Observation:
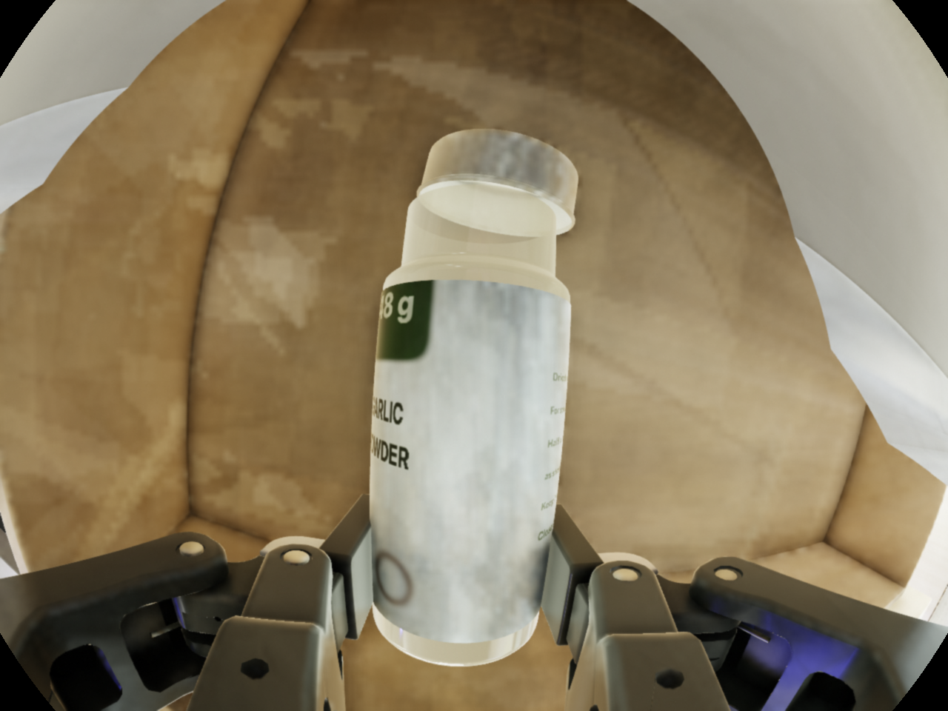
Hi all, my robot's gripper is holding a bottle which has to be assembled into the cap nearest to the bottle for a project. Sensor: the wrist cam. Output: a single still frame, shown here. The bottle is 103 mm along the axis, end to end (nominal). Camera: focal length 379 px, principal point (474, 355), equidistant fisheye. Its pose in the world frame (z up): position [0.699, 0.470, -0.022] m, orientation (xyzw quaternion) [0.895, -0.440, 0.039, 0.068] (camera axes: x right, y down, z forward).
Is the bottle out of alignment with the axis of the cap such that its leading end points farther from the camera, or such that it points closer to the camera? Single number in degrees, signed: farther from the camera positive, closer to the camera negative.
6.4
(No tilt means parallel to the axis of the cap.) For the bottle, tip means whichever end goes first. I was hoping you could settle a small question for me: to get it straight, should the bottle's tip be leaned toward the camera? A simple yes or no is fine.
Yes
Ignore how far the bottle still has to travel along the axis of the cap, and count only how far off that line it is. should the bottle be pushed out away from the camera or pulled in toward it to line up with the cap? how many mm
pushed out away from the camera, 4 mm
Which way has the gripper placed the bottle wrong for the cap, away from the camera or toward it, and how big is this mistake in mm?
Toward the camera, 4 mm.
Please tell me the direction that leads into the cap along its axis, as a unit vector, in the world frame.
[0.89, 0.45, 0.00]
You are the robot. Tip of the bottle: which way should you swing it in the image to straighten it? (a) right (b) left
a
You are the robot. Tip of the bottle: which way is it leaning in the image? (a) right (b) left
b
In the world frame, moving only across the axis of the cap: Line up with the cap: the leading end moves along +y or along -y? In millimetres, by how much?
3 mm -y
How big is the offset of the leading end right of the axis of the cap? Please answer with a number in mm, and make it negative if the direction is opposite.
-3
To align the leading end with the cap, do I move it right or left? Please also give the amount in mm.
3 mm right
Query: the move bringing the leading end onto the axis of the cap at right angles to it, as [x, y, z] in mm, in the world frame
[1.5, -2.9, -3.4]
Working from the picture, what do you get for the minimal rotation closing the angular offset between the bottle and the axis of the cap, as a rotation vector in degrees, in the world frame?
[3, -6, -6]
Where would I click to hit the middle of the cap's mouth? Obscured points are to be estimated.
(495, 211)
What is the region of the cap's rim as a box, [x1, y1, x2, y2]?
[419, 179, 571, 235]
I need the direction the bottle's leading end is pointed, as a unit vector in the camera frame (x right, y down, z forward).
[0.07, -1.00, 0.04]
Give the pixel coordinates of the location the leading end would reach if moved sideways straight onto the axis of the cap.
(492, 225)
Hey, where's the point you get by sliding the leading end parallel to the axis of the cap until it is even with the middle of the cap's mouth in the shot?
(484, 204)
